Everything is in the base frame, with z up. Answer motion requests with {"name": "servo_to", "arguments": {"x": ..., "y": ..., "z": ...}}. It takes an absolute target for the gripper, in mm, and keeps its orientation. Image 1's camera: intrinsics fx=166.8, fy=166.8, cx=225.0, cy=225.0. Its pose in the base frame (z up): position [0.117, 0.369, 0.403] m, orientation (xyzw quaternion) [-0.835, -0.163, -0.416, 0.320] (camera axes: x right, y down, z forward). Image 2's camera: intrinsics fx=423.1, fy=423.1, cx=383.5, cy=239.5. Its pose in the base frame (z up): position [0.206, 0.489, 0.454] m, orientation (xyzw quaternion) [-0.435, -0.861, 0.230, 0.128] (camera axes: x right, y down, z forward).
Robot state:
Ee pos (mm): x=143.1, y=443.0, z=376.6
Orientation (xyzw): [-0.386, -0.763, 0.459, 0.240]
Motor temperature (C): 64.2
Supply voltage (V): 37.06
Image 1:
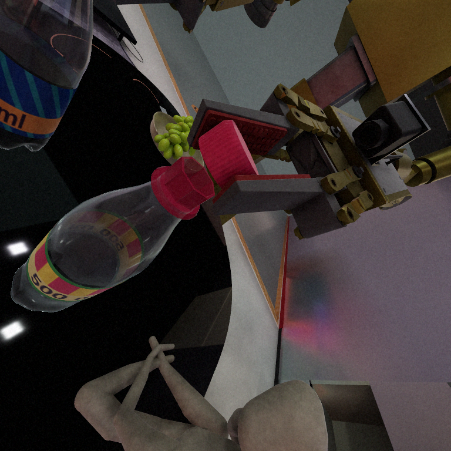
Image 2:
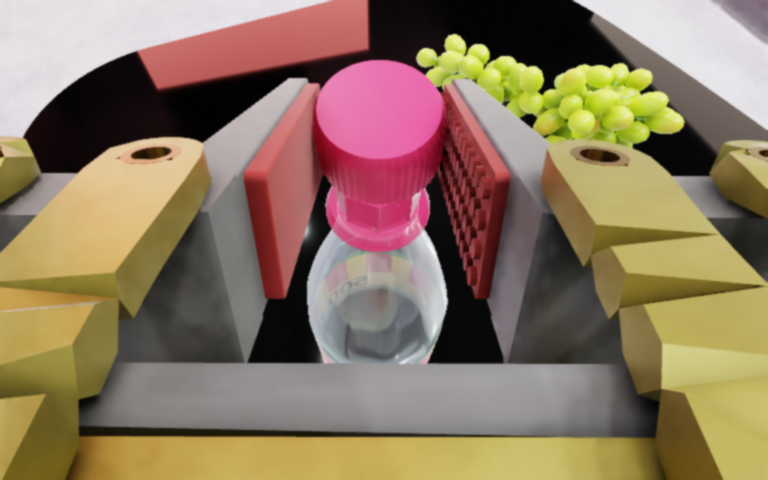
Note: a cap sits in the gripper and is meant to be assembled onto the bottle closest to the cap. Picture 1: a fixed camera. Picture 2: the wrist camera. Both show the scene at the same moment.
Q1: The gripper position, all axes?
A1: x=143.1, y=443.0, z=376.6
